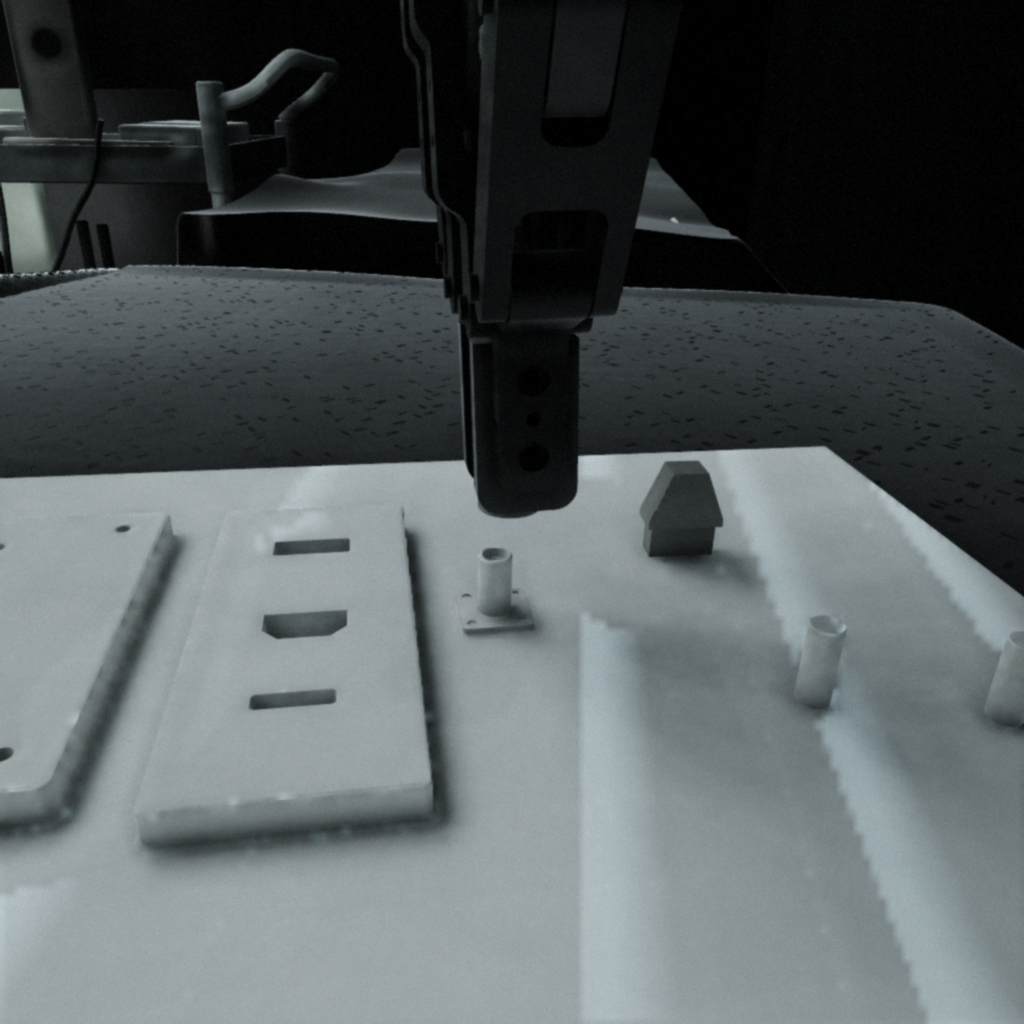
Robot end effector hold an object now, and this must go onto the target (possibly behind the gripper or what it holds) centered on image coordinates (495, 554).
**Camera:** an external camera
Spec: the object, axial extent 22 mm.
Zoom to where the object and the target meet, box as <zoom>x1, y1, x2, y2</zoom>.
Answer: <zoom>450, 490, 570, 610</zoom>
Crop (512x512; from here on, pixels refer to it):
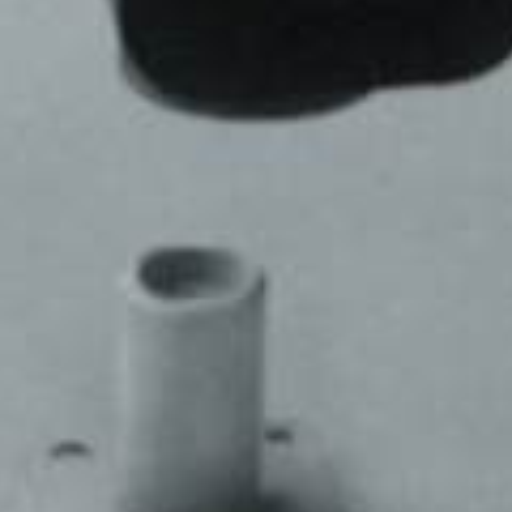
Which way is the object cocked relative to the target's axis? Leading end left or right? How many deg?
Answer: 1 degree right
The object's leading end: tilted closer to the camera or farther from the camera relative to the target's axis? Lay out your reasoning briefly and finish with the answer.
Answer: If it were straight, the object would be seen about 65° from end-on
It's seen about 69° from end-on
Its back end leans 69 - 65 = 4° farther from the camera, so its leading end points closer to the camera
So: Closer
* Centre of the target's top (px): [192, 273]
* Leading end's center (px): [253, 73]
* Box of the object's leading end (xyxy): [118, 26, 388, 124]
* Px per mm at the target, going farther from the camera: 8.5
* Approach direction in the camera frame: [-0.02, 0.90, 0.43]
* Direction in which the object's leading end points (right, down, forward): [-0.01, 0.93, 0.37]
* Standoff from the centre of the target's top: 12.6 mm
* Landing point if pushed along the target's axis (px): [248, 275]
